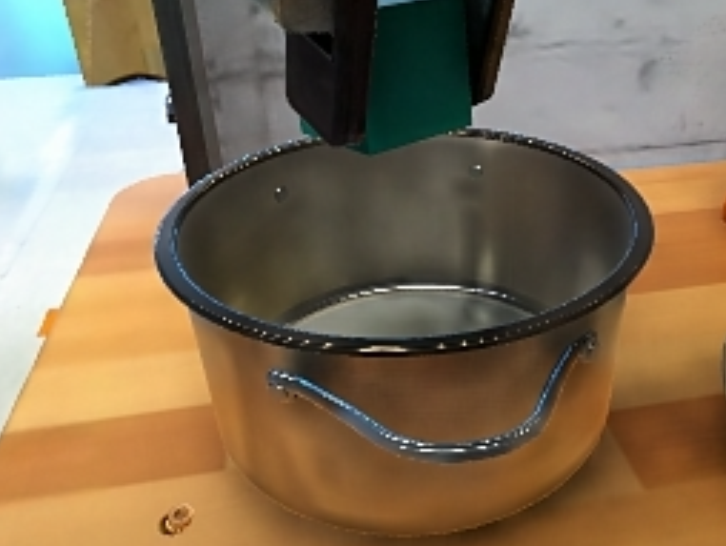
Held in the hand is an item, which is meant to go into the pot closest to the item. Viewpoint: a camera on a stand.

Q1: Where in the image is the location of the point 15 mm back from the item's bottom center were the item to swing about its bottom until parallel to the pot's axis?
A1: (382, 65)
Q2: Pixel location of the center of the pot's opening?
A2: (406, 205)
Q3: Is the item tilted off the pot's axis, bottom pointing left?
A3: No
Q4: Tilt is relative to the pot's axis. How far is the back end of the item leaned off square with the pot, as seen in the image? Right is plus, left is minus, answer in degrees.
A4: -4°
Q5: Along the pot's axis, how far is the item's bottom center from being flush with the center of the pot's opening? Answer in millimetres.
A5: 26.2 mm
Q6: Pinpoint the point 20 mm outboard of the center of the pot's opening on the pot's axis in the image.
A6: (403, 134)
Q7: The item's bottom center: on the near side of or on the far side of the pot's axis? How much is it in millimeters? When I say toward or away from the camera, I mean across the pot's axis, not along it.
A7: 13.8 mm to the near side
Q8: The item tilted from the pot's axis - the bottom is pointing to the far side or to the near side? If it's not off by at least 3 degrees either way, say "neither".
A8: Near side
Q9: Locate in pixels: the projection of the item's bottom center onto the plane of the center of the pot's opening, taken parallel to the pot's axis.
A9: (391, 229)
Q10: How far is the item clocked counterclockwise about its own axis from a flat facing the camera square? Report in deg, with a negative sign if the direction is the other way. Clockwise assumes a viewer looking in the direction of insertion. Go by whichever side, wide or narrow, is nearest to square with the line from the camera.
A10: +33
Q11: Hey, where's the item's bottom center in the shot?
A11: (385, 130)
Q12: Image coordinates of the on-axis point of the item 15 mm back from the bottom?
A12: (377, 65)
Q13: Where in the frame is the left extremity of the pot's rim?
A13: (179, 215)
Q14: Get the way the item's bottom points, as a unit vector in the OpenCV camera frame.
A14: [0.09, 0.90, 0.43]
